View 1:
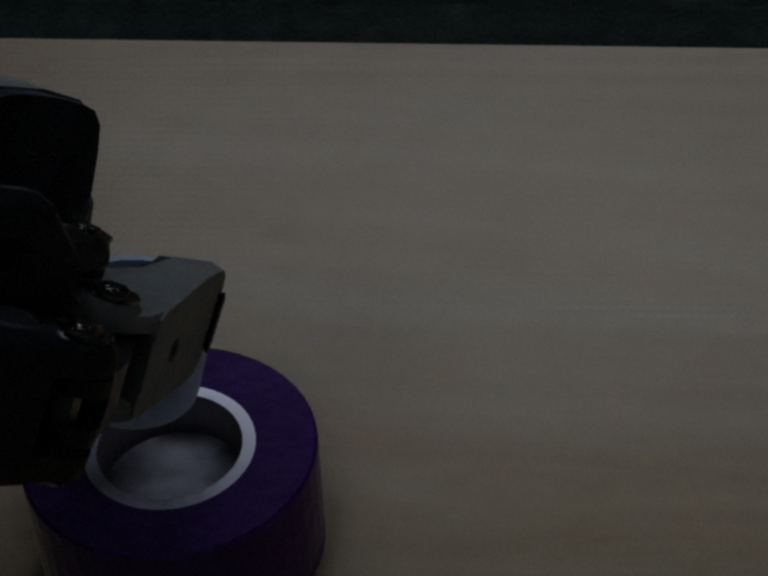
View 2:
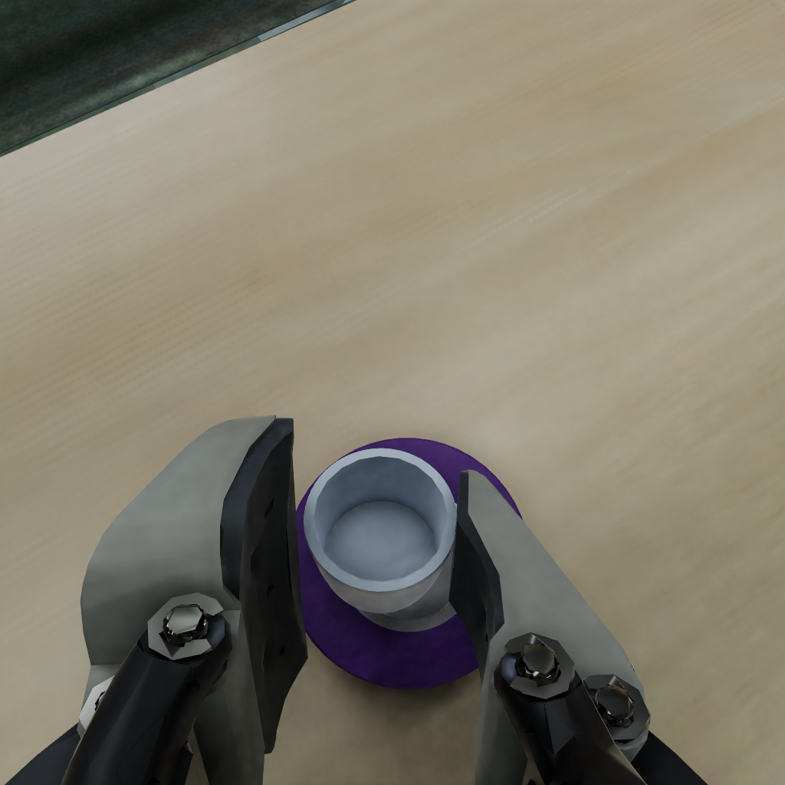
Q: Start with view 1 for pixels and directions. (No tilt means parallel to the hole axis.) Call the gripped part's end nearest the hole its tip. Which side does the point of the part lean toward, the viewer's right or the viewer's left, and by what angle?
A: The viewer's left, 10.0°
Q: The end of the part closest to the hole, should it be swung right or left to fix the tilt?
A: It should be swung right.
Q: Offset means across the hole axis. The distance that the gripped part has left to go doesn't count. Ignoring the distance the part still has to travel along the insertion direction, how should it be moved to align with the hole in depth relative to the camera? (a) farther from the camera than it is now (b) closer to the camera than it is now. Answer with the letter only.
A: b
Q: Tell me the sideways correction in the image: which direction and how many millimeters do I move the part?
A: Right, 5 mm
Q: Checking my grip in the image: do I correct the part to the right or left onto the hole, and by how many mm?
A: Right, 5 mm
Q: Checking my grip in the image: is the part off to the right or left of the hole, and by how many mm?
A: Left, 5 mm
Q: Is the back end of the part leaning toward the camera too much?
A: No
